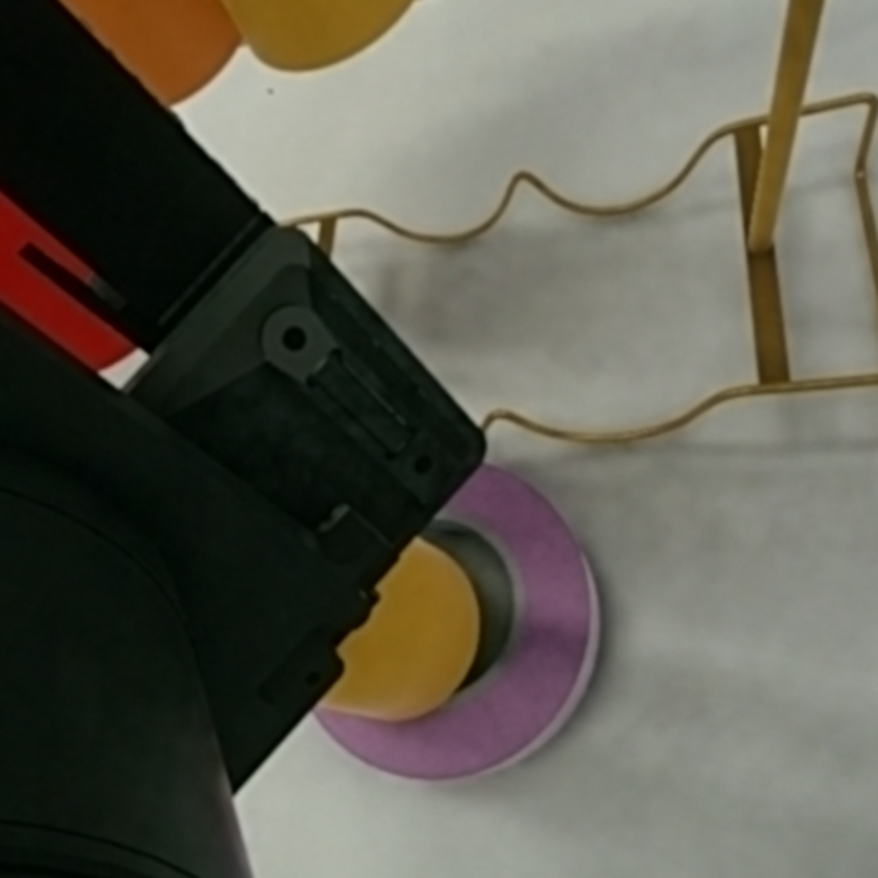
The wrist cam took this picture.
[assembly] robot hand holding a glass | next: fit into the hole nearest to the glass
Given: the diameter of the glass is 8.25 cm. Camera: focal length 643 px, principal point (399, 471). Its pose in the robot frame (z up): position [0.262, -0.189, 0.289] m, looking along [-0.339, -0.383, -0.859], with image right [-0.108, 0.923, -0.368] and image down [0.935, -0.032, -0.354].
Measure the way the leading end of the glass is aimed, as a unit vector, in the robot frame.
[0.01, 0.01, -1.00]
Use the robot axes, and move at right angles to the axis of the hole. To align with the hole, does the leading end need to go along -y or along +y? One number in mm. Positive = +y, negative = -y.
14.1
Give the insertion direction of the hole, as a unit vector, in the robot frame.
[0.00, 0.00, -1.00]
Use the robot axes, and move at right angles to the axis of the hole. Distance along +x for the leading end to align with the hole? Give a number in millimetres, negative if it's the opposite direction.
-11.1
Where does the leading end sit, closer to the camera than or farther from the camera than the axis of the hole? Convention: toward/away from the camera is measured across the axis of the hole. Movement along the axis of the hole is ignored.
Farther
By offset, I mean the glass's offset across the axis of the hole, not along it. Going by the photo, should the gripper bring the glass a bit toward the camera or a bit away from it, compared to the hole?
A bit toward the camera, 9.6 mm.
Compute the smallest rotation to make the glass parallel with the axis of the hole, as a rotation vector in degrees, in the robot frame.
[-1, 0, 0]
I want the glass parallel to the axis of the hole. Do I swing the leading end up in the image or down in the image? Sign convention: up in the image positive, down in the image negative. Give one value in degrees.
0
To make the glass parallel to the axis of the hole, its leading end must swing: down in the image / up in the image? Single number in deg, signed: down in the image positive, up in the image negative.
0
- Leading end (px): (394, 625)
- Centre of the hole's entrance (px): (425, 604)
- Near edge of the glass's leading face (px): (472, 662)
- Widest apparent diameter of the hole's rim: 181 px
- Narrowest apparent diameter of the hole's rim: 166 px
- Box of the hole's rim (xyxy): [345, 518, 514, 697]
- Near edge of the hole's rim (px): (507, 640)
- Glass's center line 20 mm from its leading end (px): (376, 618)
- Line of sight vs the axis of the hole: 22°
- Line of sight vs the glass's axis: 25°
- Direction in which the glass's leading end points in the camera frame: [0.38, 0.36, 0.85]
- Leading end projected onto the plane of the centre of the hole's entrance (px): (395, 626)
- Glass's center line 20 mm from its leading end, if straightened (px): (377, 619)
